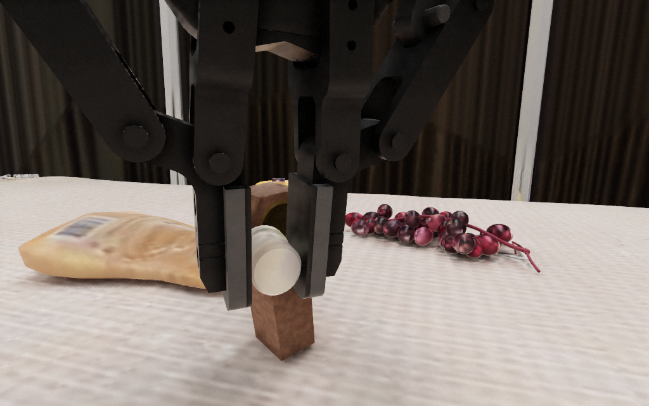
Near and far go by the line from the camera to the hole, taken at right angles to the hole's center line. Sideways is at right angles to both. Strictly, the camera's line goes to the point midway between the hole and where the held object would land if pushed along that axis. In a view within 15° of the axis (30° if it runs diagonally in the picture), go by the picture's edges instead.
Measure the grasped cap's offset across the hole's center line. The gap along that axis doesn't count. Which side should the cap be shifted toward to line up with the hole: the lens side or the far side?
the far side
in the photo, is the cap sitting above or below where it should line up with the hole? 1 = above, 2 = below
2
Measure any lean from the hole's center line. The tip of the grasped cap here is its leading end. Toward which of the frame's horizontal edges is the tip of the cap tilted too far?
Toward the top edge
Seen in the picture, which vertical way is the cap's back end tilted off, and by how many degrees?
Down, 11°
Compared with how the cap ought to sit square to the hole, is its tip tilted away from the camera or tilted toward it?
Away from the camera
